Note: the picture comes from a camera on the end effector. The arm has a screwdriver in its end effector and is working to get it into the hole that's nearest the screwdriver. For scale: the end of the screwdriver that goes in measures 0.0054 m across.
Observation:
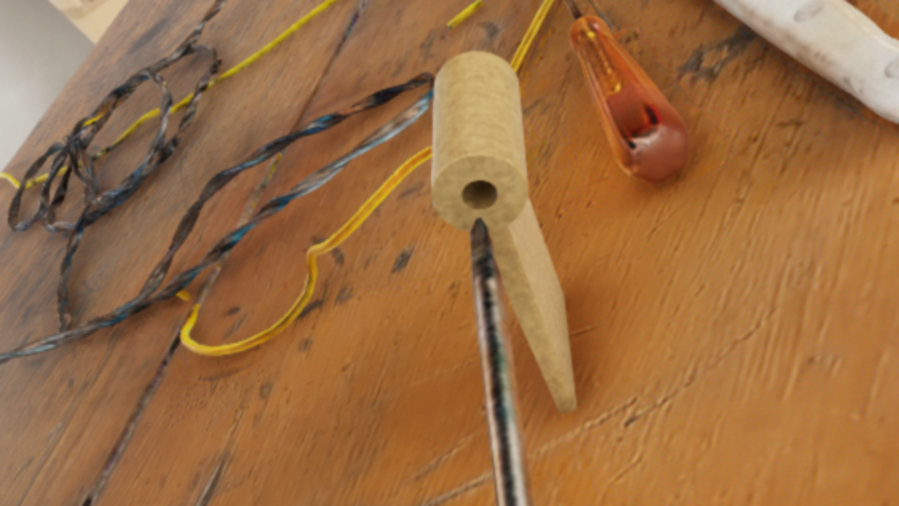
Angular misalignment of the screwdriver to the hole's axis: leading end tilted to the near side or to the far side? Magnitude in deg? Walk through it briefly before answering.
Leading end at [479, 219]
50 mm back along its center line: [505, 417]
If it were straight, that would be at [484, 413]
The difference has a component of 6.0 px to the far side
At about 4.45 px/mm, that's 6.0 / 4.45 = 1.3 mm
Its rear end leans asin(1.3 / 50) = 1° that way, so its leading end points to the near side
=> near side, 1°
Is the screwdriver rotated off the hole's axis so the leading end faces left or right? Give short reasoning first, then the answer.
Leading end at [479, 219]
50 mm back along its center line: [505, 417]
If it were straight, that would be at [484, 413]
The difference has a component of 20.2 px right
At about 6.44 px/mm, that's 20.2 / 6.44 = 3.1 mm
Its rear end leans asin(3.1 / 50) = 4° that way, so its leading end points left
=> left
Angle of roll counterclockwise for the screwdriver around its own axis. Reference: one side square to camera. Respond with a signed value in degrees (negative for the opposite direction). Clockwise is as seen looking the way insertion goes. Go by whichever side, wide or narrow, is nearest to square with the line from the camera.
+12
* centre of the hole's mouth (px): [479, 195]
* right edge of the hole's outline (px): [497, 194]
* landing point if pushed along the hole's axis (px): [478, 194]
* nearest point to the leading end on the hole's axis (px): [480, 219]
